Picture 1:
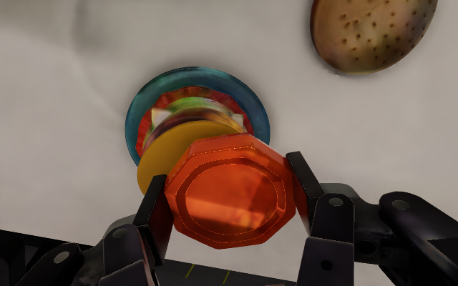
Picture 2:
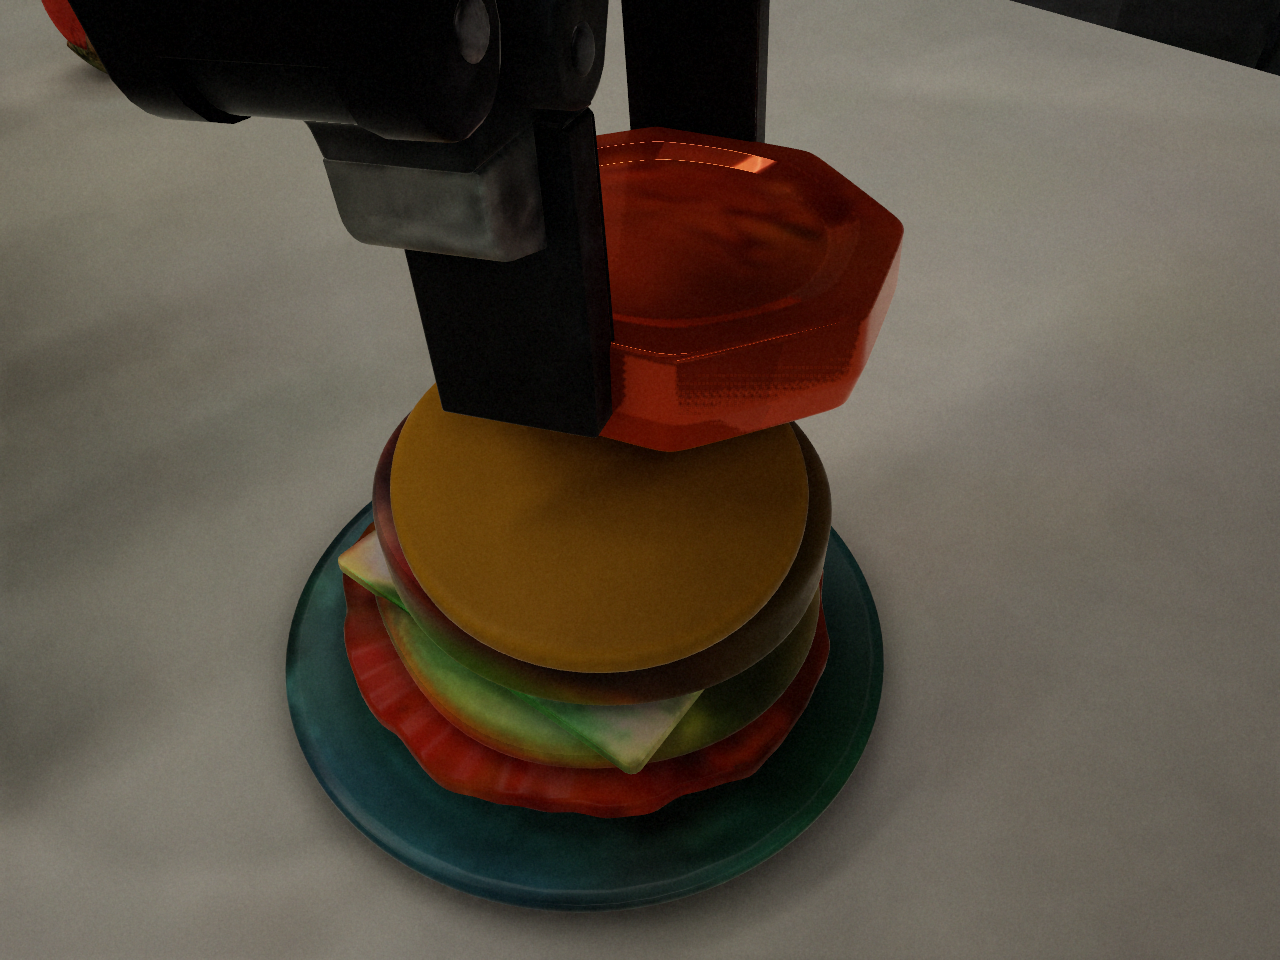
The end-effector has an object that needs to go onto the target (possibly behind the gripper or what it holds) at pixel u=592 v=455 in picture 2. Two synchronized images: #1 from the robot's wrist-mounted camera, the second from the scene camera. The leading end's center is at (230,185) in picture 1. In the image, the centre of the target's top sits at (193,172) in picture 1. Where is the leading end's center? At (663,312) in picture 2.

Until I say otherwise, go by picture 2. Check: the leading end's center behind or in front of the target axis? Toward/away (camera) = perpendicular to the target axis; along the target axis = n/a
Behind
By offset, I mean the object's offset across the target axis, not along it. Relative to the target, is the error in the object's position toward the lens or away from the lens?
Away from the lens
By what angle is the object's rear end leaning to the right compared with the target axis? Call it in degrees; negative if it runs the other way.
0
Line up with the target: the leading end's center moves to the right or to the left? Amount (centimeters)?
1.00 cm left
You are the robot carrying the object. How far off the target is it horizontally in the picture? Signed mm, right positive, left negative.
+10.0 mm
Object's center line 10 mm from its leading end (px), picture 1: (231,197)
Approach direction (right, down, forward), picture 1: [-0.03, -0.49, 0.87]
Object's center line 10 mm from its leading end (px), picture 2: (665,252)
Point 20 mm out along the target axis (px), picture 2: (590,339)
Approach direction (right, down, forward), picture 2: [-0.02, 0.74, 0.68]
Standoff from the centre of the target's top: 1.27 cm
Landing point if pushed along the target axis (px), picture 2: (660,381)
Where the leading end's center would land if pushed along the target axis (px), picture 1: (229,171)
